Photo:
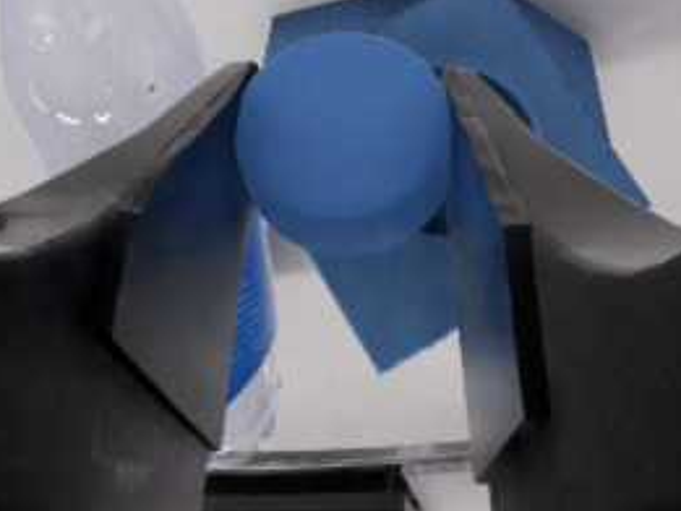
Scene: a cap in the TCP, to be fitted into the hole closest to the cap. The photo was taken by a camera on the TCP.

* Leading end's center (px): [348, 159]
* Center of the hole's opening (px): [448, 142]
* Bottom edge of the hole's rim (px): [448, 235]
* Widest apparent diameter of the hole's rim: 187 px
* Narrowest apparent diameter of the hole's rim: 180 px
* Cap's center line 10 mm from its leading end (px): [342, 127]
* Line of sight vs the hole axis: 14.6°
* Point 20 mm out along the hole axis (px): [450, 113]
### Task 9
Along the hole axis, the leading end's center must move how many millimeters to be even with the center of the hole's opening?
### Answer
Can't tell exactly from nearly end-on: roughly 21 to 40 mm. A side view would settle it.
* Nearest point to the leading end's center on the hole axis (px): [451, 90]
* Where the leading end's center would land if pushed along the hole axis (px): [364, 199]
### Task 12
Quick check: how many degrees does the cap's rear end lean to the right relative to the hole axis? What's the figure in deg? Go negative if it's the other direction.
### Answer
-0.6
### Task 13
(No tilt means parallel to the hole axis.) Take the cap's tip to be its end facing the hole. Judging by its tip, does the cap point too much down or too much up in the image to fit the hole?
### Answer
down
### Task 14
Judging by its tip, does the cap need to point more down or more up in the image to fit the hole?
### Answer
up
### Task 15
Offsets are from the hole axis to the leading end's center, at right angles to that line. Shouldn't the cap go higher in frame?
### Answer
Yes
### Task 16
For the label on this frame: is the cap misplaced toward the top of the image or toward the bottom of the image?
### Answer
Bottom
